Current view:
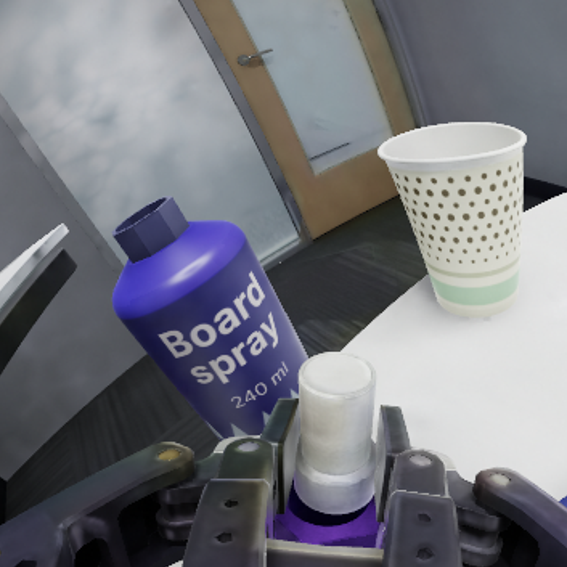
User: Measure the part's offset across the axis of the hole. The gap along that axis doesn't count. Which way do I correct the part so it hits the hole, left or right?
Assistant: left
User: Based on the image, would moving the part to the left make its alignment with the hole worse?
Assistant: No
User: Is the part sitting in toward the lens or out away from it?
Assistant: out
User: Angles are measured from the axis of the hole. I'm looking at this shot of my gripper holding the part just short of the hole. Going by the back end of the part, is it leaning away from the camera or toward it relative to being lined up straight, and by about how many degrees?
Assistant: Toward the camera, 4°
